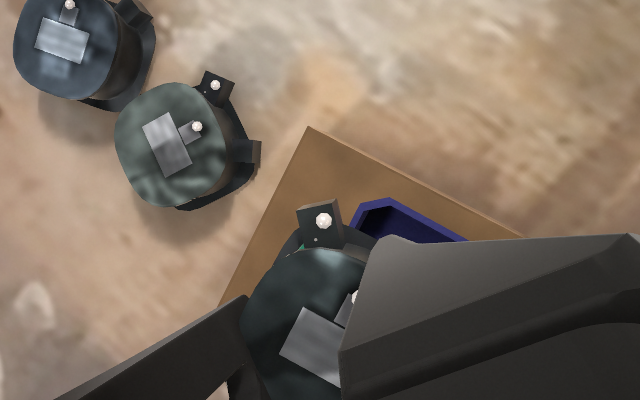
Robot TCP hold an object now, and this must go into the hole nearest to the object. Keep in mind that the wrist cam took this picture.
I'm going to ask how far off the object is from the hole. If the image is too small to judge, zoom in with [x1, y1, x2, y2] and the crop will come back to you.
[210, 30, 580, 400]
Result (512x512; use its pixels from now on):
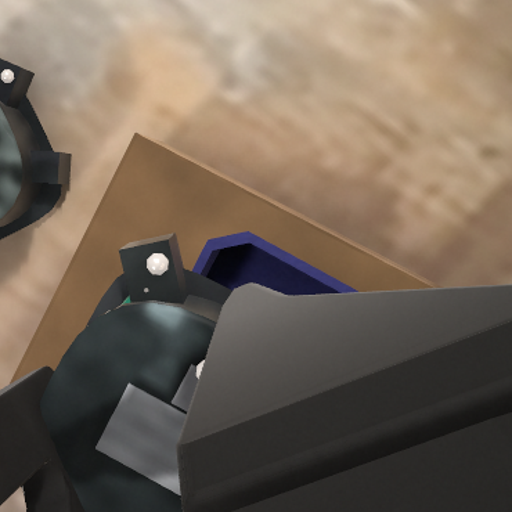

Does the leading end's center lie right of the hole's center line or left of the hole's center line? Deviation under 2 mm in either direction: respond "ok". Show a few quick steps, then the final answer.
Leading end at [194, 386], hole at [262, 365]
Gap along the axis ≈ 36.6 mm
Pushed straight in, it lands at [225, 343]
Its miss has a component of 37.7 px left
Scale that way ≈ 5.29 px/mm
Offset = 37.7 / 5.29 = 7.1 mm
Answer: Left

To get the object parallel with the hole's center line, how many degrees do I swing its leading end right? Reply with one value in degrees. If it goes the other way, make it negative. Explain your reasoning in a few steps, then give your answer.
Leading end at [194, 386]
20 mm back along its center line: [178, 432]
If it were straight, that would be at [167, 421]
The difference has a component of 10.6 px right
At about 7.98 px/mm, that's 10.6 / 7.98 = 1.3 mm
Its tail end leans asin(1.3 / 20) = 4° that way, so its leading end points left
Answer: 4

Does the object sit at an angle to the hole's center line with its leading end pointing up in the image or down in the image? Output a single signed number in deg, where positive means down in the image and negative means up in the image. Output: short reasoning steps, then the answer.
Leading end at [194, 386]
20 mm back along its center line: [178, 432]
If it were straight, that would be at [167, 421]
The difference has a component of 10.4 px down in the image
At about 8.02 px/mm, that's 10.4 / 8.02 = 1.3 mm
Its tail end leans asin(1.3 / 20) = 4° that way, so its leading end points up in the image
Answer: -4

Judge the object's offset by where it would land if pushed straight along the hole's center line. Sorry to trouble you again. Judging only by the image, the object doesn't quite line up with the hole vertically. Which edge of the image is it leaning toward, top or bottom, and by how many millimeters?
Top, 4.0 mm

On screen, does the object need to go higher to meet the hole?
No
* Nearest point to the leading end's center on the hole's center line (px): [242, 415]
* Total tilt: 5°
